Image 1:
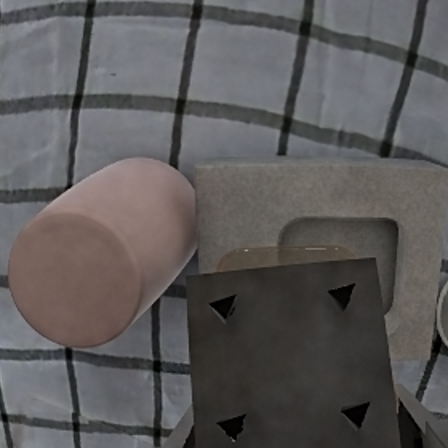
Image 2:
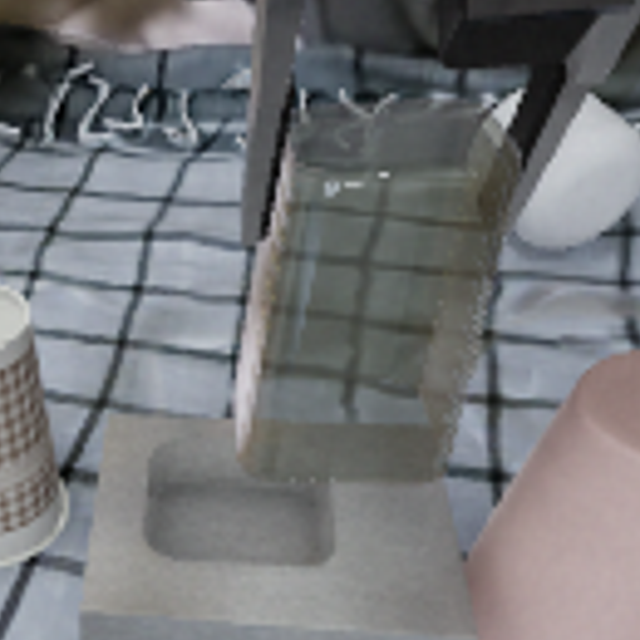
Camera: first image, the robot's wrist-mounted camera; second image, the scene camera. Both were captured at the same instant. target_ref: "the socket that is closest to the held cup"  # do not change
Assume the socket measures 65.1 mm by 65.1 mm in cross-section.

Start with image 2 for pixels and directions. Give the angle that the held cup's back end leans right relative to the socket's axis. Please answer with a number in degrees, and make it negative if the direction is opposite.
-1.9
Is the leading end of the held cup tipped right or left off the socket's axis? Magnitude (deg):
1.9 deg right
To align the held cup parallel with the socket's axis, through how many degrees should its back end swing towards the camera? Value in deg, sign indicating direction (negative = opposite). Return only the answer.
+5.1
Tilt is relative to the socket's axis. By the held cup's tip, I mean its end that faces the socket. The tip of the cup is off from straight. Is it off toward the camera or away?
toward
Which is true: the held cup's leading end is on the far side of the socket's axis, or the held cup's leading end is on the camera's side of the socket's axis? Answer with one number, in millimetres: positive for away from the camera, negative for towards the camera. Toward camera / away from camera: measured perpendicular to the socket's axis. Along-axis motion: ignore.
+9.4
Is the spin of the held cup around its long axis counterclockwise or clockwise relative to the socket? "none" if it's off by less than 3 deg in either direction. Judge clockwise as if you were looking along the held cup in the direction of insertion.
none
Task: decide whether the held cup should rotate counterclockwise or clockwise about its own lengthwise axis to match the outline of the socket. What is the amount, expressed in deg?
1.3 deg clockwise
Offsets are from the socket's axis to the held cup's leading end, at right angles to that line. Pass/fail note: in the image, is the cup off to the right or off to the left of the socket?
Off to the right
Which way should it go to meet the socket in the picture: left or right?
Left
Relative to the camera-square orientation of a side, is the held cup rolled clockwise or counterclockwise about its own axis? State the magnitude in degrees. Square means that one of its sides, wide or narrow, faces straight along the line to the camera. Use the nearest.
12.0 deg counterclockwise
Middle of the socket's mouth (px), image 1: [342, 280]
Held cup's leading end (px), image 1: [288, 312]
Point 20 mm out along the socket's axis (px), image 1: [347, 294]
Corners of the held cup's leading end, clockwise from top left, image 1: [211, 248], [362, 243], [356, 367], [224, 373]
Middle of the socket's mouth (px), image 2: [237, 498]
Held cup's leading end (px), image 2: [333, 427]
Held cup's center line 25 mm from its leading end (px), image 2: [347, 360]
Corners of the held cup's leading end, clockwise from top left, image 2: [232, 378], [418, 378], [455, 487], [238, 482]
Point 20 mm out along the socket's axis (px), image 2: [245, 455]
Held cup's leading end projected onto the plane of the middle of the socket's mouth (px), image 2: [317, 492]
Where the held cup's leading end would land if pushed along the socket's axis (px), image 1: [287, 290]
